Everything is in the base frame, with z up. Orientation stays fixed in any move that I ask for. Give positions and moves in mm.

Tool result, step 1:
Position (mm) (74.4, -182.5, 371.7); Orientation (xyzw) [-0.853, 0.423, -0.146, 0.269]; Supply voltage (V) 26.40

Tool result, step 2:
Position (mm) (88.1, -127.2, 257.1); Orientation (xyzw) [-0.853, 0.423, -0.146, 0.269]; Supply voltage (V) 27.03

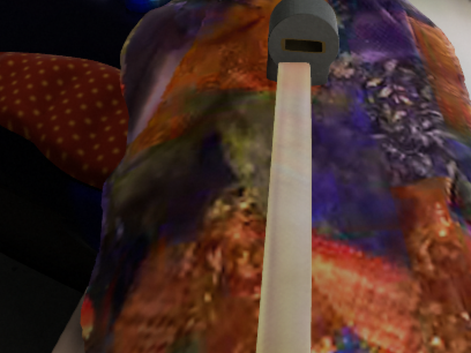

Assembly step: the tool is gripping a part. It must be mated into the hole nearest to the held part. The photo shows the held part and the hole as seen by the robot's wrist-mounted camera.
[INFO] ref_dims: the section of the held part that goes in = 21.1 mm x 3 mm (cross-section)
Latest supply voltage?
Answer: 27.03 V

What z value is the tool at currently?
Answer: 257.1 mm

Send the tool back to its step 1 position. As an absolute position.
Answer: (74.4, -182.5, 371.7)
